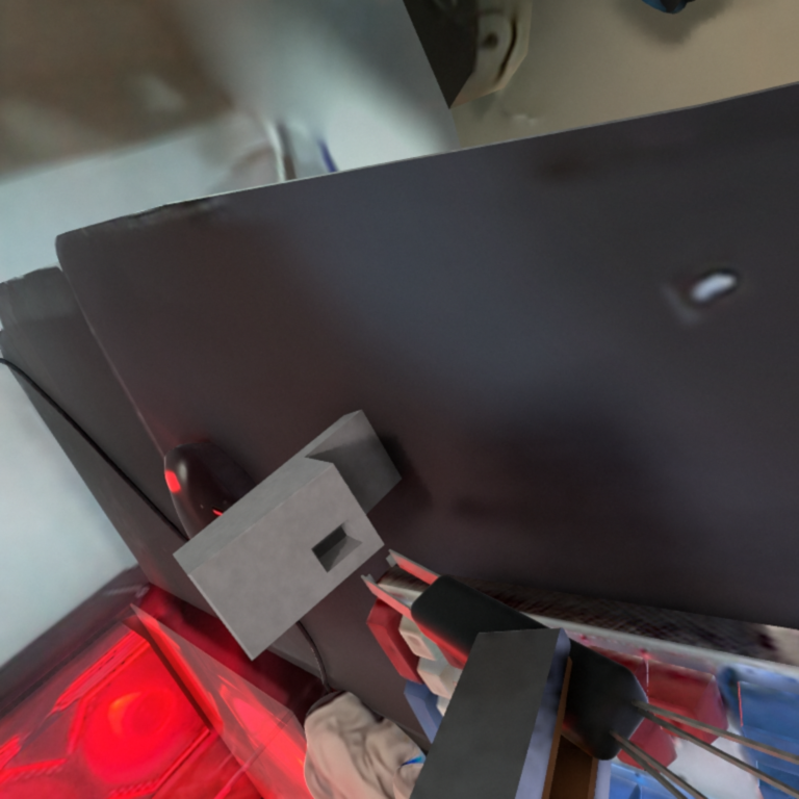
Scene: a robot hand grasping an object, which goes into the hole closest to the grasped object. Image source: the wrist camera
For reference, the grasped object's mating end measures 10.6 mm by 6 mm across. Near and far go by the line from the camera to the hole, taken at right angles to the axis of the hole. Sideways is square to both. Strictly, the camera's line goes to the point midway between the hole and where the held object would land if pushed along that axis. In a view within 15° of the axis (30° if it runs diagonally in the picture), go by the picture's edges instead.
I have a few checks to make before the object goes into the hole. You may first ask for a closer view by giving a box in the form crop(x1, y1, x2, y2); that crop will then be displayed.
crop(260, 430, 490, 660)
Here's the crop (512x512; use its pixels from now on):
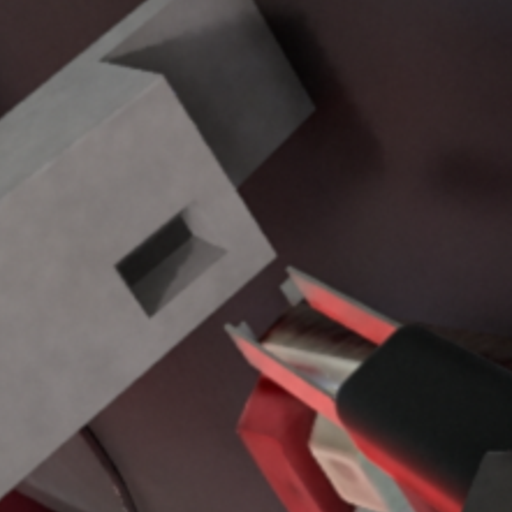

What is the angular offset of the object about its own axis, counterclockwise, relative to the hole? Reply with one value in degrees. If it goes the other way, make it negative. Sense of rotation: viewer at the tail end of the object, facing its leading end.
2

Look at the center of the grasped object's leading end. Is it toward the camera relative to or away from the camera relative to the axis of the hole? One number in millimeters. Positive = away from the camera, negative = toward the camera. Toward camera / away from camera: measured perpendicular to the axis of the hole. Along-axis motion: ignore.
7

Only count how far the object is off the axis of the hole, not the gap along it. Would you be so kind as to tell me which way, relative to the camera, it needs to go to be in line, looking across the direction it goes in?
Toward the camera

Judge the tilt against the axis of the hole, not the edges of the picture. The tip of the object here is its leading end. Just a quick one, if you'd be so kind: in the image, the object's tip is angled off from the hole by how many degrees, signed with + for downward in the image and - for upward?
-2°

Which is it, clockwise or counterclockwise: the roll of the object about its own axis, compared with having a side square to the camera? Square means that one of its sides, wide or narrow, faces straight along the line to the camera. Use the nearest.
clockwise

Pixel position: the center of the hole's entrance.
(172, 258)

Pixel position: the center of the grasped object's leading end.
(268, 313)

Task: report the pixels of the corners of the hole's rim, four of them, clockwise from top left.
(113, 265), (194, 198), (228, 251), (149, 319)

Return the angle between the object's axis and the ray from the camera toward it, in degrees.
31°

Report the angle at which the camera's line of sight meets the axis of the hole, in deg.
26°

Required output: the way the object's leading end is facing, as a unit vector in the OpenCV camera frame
[-0.47, -0.02, 0.88]

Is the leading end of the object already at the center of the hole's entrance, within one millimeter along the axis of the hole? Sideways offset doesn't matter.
no

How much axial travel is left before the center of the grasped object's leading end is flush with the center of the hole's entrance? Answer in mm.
15 mm

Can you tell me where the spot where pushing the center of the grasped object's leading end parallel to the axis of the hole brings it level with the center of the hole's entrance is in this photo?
(213, 285)
